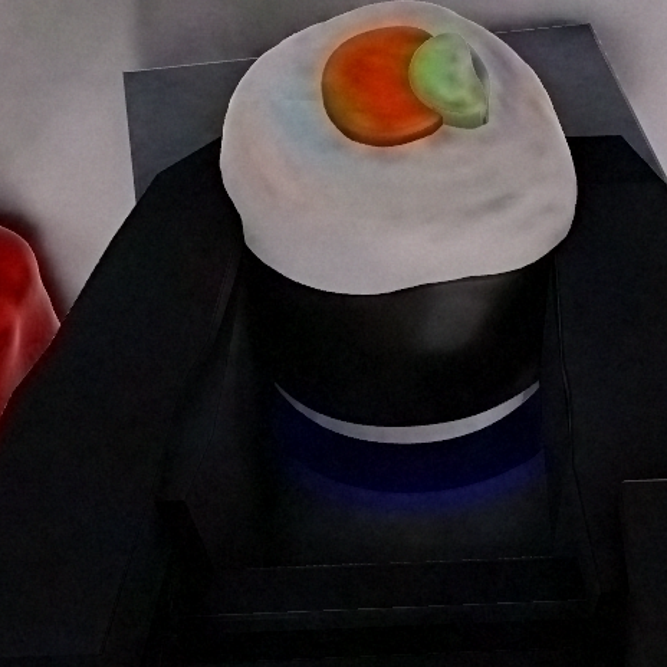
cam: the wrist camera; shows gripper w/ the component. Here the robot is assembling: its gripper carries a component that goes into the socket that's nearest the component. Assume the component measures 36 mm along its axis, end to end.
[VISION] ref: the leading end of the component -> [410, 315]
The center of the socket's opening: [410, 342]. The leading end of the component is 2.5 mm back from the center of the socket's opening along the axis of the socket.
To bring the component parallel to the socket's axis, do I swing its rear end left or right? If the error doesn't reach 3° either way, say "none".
right
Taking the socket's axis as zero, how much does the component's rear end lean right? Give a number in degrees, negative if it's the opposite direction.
-8
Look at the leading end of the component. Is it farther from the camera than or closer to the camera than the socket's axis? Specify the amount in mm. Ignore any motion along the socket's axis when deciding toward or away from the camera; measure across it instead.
farther, 2.0 mm
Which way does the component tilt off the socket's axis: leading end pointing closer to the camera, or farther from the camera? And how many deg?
closer, 1°
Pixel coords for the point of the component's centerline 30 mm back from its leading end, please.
[401, 135]
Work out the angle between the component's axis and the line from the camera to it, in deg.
34°
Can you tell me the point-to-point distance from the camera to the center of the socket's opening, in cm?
13.4 cm
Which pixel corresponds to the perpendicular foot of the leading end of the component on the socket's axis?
[412, 331]
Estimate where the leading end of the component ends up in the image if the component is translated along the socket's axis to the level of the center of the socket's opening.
[408, 327]
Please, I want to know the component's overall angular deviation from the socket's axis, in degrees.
8°
